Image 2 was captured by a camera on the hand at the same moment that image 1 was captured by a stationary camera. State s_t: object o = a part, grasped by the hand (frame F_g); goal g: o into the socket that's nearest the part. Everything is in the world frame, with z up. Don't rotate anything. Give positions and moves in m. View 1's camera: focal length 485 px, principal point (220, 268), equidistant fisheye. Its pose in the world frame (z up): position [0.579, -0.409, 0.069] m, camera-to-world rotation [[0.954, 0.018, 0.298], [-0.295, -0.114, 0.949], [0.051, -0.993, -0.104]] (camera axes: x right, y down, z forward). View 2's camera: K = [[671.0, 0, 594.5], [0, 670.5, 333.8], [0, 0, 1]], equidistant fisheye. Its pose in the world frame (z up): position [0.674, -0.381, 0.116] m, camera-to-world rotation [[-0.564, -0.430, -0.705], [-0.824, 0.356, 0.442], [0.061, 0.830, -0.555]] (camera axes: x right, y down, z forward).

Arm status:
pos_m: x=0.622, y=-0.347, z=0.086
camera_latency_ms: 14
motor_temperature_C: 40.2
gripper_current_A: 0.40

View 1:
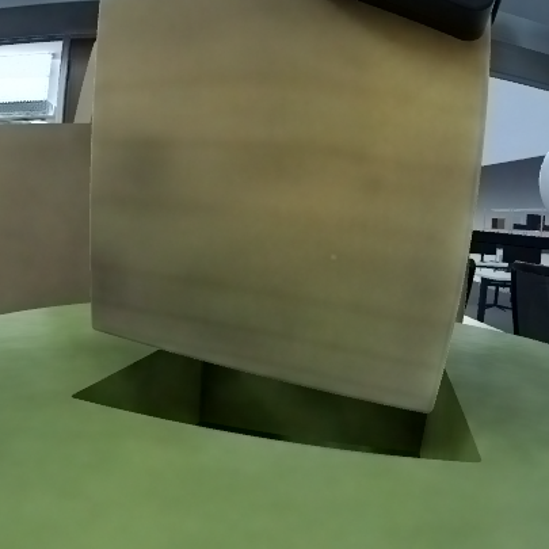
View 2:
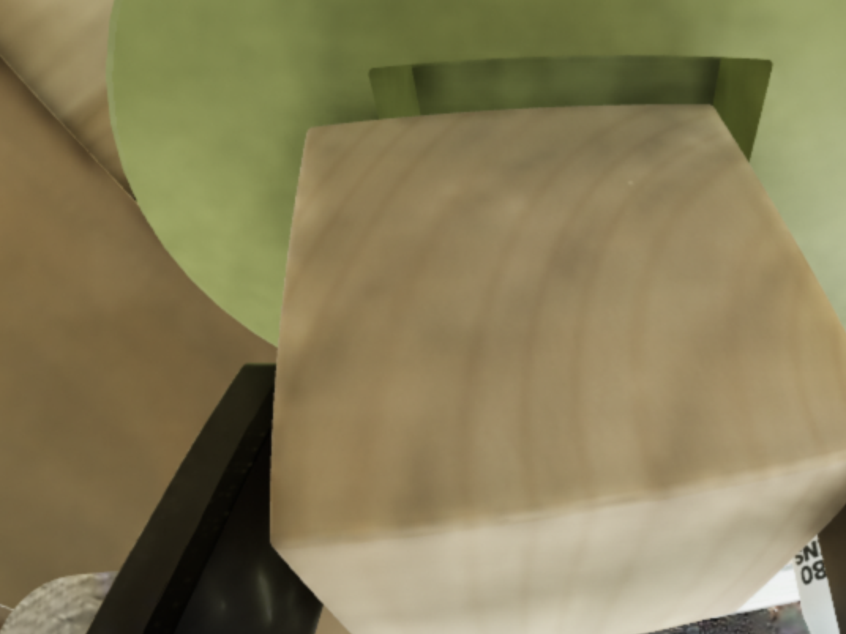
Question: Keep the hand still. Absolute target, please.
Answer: x=0.622, y=-0.347, z=0.086
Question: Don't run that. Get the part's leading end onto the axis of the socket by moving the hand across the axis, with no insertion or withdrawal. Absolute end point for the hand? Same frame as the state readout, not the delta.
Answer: x=0.619, y=-0.356, z=0.086
